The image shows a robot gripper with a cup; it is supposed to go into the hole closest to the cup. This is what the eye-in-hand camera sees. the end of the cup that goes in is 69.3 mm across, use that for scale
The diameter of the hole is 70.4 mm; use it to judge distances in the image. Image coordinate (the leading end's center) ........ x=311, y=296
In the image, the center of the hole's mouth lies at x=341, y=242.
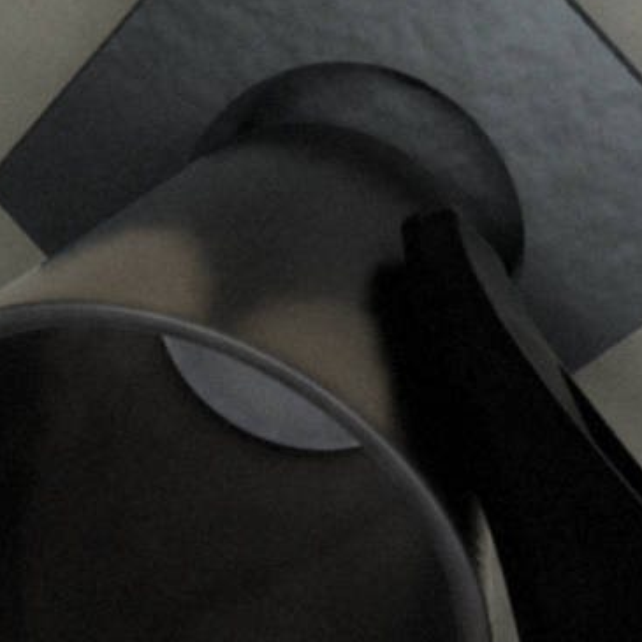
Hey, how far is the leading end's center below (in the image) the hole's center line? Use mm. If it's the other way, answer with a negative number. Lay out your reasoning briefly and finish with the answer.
Leading end at x=311, y=296, hole at x=341, y=242
Gap along the axis ≈ 4.6 mm
Pushed straight in, it lands at x=317, y=289
Its miss has a component of 48.2 px toward the bottom of the picture
Scale that way ≈ 4.76 px/mm
Offset = 48.2 / 4.76 = 10.1 mm
Answer: +10.1

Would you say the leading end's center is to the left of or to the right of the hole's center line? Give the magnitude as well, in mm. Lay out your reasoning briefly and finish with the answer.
Leading end at x=311, y=296, hole at x=341, y=242
Gap along the axis ≈ 4.6 mm
Pushed straight in, it lands at x=317, y=289
Its miss has a component of 23.4 px left
Scale that way ≈ 4.85 px/mm
Offset = 23.4 / 4.85 = 4.8 mm
Answer: 4.8 mm left

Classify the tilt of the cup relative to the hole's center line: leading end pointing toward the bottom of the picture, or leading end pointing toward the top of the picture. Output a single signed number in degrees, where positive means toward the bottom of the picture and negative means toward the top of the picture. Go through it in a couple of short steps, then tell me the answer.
Leading end at x=311, y=296
50 mm back along its center line: x=230, y=445
If it were straight, that would be at x=217, y=416
The difference has a component of 28.2 px toward the bottom of the picture
At about 6.66 px/mm, that's 28.2 / 6.66 = 4.2 mm
Its tail end leans asin(4.2 / 50) = 5° that way, so its leading end points toward the top of the picture
Answer: -5

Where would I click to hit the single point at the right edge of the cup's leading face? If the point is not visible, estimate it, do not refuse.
x=491, y=308

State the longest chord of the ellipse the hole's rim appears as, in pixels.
356

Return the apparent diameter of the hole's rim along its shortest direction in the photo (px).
333

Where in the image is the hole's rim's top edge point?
x=342, y=61

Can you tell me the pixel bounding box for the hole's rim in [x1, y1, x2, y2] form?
[177, 61, 524, 404]

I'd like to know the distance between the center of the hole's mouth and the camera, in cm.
15.1 cm

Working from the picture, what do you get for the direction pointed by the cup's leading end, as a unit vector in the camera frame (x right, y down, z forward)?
[0.21, -0.31, 0.93]

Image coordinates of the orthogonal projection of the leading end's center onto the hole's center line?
x=335, y=248
